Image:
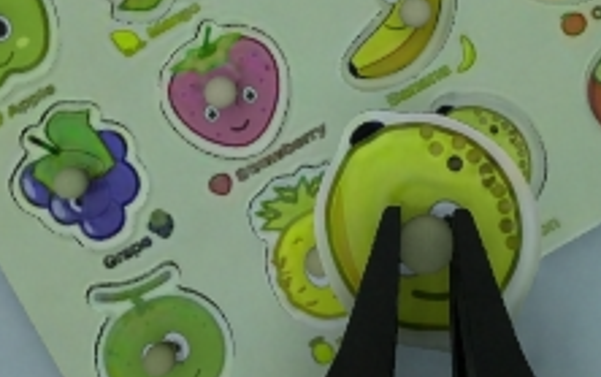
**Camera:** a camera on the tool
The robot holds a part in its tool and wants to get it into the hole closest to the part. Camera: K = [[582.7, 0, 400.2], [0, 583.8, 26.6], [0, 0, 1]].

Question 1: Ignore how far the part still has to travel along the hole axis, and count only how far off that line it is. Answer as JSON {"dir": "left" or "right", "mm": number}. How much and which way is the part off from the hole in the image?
{"dir": "left", "mm": 22.6}
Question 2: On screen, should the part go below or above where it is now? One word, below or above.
below
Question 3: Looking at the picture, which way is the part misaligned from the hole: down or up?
Up
